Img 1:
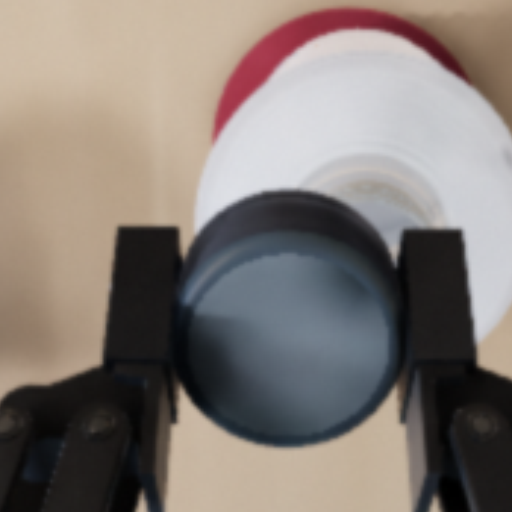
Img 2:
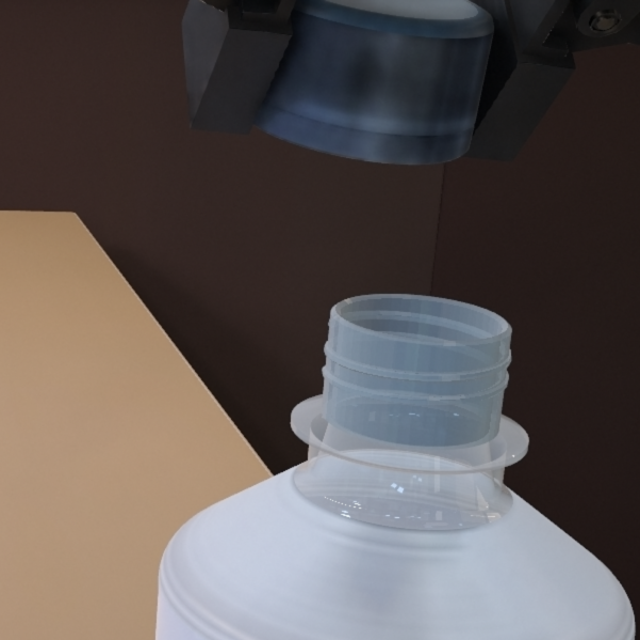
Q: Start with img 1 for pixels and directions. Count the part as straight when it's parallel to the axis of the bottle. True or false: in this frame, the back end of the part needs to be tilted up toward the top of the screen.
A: True
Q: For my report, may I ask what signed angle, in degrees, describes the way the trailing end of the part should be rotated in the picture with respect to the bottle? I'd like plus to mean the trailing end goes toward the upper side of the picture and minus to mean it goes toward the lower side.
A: +8°
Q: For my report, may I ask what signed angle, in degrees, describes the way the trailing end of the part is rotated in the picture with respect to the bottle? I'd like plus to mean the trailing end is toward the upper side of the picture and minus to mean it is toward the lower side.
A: -8°
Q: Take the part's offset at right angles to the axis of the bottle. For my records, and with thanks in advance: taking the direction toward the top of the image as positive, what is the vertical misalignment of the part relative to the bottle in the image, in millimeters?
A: +2.9 mm
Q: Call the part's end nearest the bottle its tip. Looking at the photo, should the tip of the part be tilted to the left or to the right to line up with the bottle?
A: To the right.
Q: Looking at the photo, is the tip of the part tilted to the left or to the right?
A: To the left.
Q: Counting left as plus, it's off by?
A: 11.3 mm
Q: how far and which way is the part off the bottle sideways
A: 11.3 mm left
